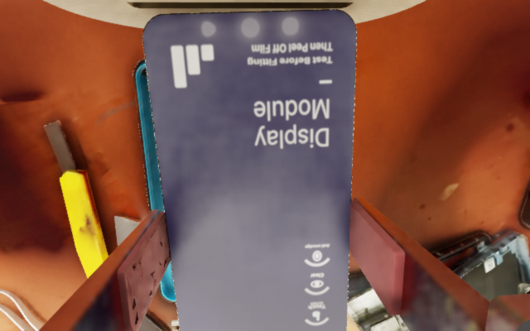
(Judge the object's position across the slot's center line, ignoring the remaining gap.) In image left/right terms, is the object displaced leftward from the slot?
No
